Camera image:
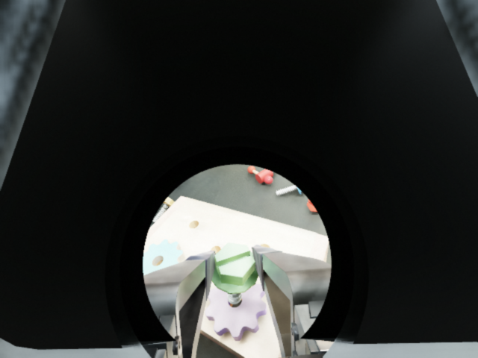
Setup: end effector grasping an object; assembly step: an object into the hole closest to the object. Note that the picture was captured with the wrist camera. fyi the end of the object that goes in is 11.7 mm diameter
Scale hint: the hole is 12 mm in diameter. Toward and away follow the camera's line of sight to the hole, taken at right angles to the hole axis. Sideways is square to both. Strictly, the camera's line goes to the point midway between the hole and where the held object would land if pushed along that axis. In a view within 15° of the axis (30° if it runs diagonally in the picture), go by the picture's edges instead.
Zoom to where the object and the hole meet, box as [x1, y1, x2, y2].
[190, 230, 290, 330]
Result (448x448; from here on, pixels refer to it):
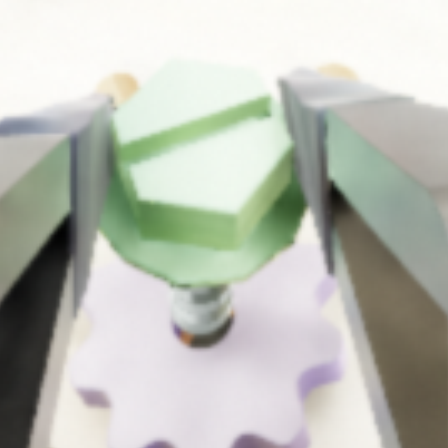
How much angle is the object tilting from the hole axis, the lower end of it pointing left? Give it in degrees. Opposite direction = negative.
+10
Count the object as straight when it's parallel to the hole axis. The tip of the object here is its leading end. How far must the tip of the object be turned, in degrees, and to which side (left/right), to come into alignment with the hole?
10 degrees, right
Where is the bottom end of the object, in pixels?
[198, 305]
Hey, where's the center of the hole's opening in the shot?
[202, 313]
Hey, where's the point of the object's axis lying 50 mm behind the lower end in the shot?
[197, 158]
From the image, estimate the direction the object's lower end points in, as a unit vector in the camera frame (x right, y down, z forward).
[-0.01, 0.79, 0.61]
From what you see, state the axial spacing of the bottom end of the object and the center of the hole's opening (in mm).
3.7 mm
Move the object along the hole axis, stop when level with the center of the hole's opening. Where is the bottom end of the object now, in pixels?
[202, 314]
